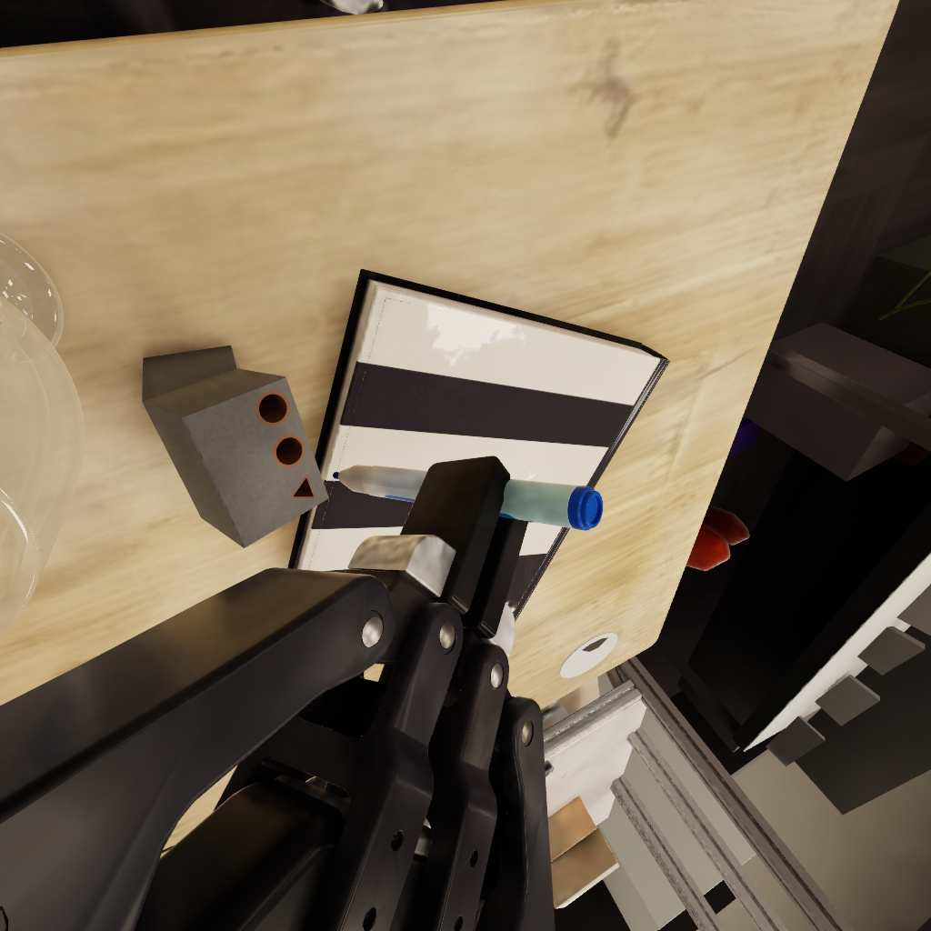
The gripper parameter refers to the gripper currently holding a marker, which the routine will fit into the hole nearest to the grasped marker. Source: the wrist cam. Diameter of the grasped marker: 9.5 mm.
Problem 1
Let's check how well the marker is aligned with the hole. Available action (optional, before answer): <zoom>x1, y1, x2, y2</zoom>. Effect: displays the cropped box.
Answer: <zoom>260, 410, 430, 580</zoom>
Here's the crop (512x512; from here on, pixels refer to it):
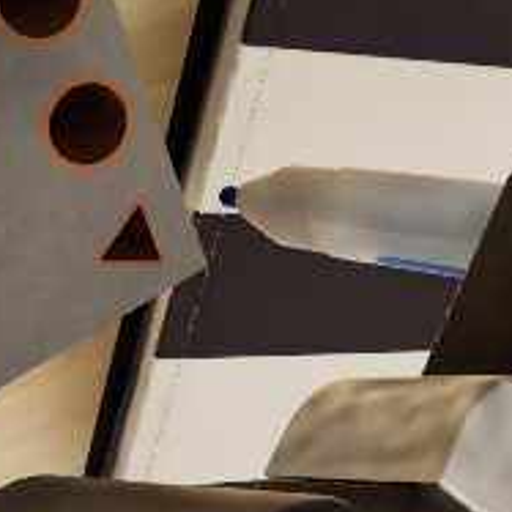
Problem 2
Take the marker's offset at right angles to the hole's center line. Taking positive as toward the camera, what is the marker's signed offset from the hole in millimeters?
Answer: -0.8 mm
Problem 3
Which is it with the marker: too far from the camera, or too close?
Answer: Too far from the camera, 0.8 mm.
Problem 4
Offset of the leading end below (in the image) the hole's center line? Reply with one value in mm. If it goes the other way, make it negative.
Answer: 2.4
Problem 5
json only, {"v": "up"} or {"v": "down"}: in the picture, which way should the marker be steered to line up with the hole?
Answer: {"v": "up"}
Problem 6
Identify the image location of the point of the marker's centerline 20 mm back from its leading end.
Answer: (332, 210)
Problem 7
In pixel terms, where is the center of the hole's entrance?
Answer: (88, 124)
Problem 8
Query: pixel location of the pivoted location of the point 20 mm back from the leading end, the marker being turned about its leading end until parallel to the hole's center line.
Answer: (329, 236)
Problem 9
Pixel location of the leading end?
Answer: (224, 196)
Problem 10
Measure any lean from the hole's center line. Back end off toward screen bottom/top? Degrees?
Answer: Toward screen top, 8°
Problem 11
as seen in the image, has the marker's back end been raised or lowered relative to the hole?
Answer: it's been raised.
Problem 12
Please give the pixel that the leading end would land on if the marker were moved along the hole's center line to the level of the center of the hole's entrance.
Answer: (86, 143)
